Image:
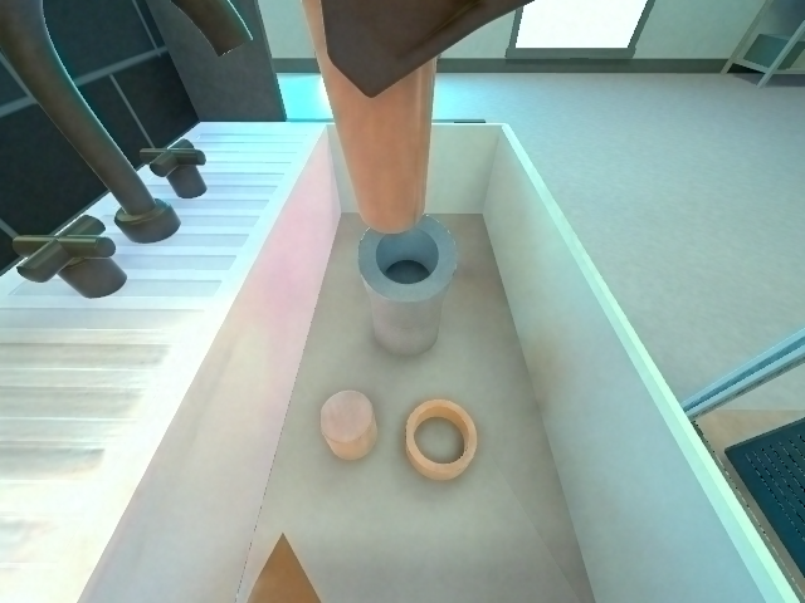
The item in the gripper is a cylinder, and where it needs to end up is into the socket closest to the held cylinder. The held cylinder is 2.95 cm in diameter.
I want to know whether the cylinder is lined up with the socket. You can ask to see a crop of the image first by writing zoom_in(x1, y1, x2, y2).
zoom_in(250, 110, 550, 410)
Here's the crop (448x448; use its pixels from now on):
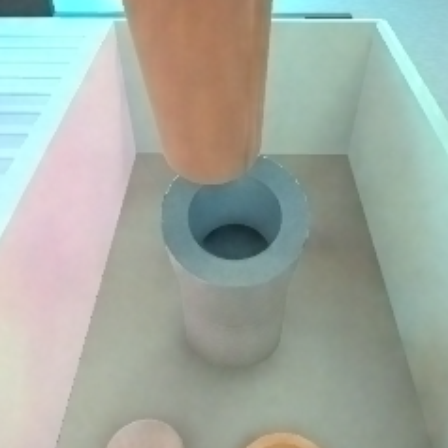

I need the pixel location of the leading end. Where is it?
(211, 140)

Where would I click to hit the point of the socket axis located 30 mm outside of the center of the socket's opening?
(234, 164)

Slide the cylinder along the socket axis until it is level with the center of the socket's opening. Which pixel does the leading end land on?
(214, 171)

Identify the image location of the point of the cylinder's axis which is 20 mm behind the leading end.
(207, 93)

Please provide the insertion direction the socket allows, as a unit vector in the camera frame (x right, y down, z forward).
[0.01, 0.30, 0.96]

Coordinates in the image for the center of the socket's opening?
(234, 215)

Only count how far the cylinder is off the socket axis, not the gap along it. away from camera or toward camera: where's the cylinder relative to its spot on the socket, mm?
away from camera, 16.4 mm

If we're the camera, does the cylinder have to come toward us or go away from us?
toward us

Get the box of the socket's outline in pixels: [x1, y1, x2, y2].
[187, 174, 282, 260]

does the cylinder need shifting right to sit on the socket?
yes

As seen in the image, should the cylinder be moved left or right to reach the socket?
Right

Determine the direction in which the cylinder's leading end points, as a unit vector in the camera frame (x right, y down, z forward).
[0.02, 0.29, 0.96]

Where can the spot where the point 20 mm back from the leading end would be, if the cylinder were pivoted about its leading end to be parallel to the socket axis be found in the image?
(207, 93)
